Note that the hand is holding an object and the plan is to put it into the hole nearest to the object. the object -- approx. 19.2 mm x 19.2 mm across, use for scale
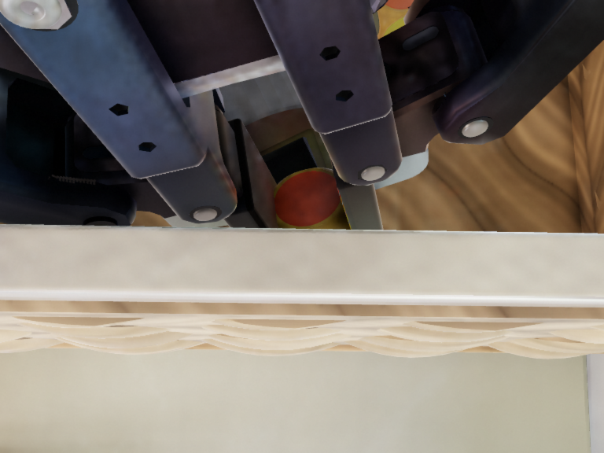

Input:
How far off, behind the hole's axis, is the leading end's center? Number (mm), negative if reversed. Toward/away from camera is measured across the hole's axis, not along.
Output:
1.8
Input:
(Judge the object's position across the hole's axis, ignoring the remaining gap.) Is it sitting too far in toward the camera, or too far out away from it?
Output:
Too far out away from it
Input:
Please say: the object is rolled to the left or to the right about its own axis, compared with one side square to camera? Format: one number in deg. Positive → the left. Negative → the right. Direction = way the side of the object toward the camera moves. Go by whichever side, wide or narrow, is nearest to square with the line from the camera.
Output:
8
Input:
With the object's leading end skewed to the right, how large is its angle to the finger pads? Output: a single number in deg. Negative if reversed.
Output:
0
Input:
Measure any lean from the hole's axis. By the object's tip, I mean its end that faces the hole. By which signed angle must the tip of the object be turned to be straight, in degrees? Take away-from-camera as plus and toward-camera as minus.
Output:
-12°
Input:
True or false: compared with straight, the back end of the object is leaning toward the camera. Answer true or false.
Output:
true
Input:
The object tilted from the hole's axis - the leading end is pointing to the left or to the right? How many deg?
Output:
right, 13°
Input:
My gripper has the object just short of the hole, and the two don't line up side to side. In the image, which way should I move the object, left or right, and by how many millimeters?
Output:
Left, 5.7 mm
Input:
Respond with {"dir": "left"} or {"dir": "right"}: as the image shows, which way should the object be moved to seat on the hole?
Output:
{"dir": "left"}
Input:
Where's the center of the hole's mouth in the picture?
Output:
(278,172)
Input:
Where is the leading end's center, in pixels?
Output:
(311,191)
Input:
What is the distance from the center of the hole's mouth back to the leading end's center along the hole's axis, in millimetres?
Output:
8.5 mm
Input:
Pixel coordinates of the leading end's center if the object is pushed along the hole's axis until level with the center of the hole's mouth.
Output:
(299,166)
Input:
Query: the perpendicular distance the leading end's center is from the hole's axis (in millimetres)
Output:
6.0 mm
